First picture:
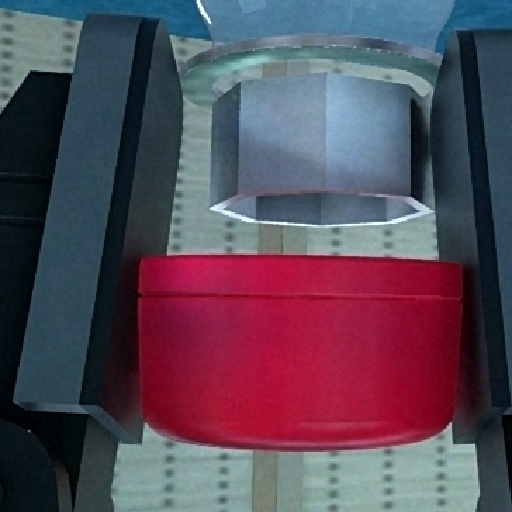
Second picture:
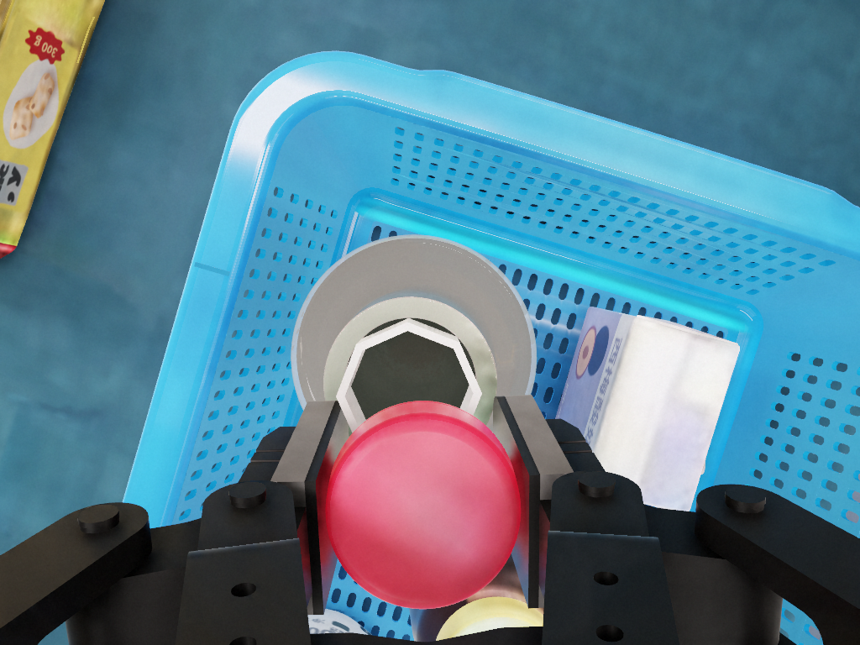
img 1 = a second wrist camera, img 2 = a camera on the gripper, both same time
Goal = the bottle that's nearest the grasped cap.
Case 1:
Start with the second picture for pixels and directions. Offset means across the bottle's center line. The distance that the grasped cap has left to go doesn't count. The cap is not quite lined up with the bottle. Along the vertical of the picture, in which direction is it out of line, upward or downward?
Downward
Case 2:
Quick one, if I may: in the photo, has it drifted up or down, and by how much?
Down, 15 mm
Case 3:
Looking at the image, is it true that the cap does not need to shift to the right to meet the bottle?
Yes
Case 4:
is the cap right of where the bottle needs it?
yes
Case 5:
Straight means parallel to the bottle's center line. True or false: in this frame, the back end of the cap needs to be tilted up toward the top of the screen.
False
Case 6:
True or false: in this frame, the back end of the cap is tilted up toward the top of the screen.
True
